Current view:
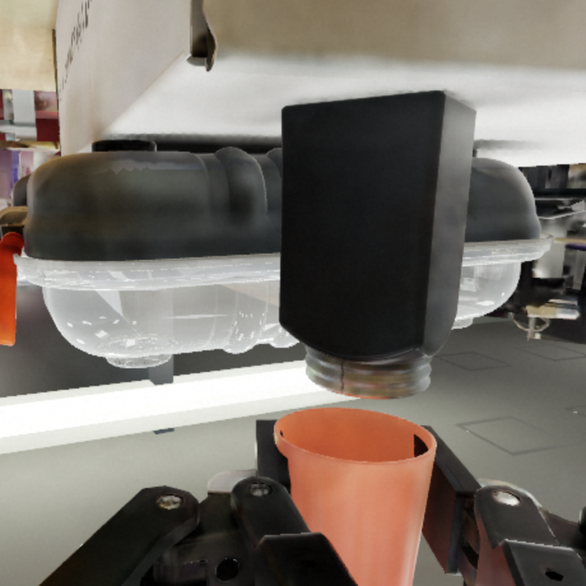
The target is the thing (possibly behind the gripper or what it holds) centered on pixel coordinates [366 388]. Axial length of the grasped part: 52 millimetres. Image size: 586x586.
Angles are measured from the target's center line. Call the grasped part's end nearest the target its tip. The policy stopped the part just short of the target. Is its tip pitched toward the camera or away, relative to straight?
Its tip is pitched away from the camera.

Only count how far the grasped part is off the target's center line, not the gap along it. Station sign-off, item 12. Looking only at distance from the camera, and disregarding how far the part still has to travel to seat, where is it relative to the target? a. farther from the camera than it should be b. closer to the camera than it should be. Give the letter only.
b

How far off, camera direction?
2 mm too close to the camera.

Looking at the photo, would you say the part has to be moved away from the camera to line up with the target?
Yes

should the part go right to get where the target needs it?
yes

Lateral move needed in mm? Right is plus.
3 mm

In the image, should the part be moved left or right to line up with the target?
Right
